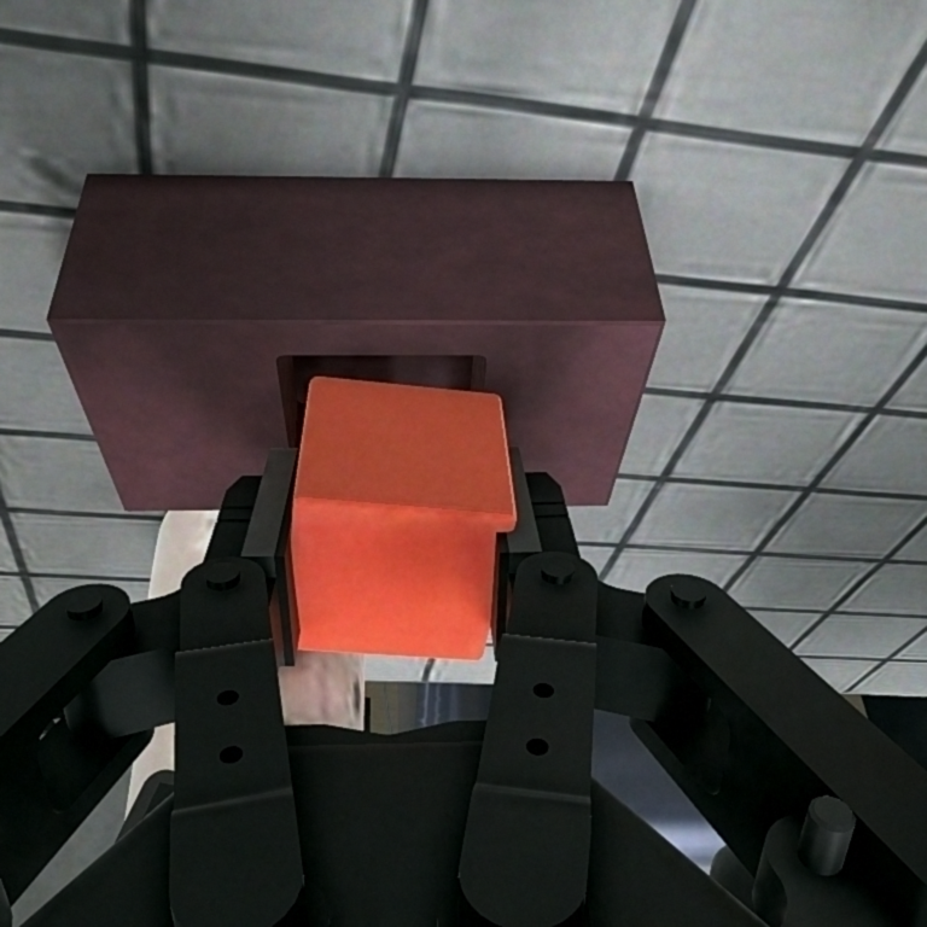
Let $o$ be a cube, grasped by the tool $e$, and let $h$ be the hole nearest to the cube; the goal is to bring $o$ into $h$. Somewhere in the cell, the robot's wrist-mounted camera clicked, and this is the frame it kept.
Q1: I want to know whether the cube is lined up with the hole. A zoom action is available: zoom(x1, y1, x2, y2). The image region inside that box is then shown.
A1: zoom(180, 240, 580, 640)
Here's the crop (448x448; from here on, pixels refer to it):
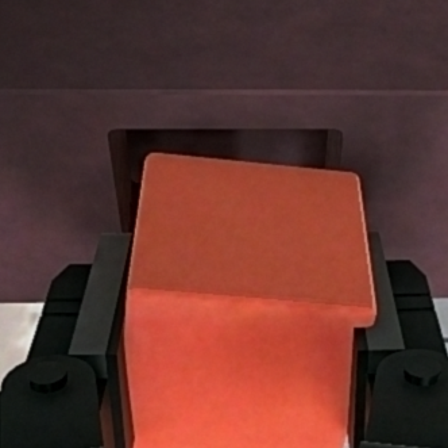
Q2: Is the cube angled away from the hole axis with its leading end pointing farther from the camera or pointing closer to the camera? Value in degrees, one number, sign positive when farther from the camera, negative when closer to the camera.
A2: 15.6
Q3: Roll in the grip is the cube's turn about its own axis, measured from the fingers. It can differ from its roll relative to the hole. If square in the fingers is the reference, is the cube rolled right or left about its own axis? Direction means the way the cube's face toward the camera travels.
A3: right
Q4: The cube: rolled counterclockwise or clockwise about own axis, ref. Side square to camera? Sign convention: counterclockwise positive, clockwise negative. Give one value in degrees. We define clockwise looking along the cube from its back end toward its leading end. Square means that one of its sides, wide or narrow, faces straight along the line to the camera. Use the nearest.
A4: -5.6
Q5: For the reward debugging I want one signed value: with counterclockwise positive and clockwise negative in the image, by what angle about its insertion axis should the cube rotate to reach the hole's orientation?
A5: 6.2°
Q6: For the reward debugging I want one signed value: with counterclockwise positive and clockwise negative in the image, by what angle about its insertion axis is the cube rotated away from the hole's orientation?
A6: -6.2°
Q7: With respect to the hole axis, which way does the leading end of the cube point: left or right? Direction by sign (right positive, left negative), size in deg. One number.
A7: 1.0
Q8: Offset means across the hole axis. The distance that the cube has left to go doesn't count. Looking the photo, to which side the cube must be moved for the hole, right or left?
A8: Left
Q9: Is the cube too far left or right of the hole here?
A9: right
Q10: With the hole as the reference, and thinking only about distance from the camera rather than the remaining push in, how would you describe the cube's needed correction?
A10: Further from the camera
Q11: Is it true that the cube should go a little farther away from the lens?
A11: Yes
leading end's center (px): (242, 244)
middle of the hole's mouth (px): (227, 203)
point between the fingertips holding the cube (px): (241, 299)
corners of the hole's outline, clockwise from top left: (106, 128), (344, 128), (329, 266), (126, 267)
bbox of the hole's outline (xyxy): [106, 128, 344, 267]
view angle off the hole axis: 51.5 degrees
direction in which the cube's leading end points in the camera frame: [-0.05, -0.62, 0.78]
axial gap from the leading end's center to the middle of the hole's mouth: 9.6 mm
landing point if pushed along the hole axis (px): (242, 201)
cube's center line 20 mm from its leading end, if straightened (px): (244, 343)
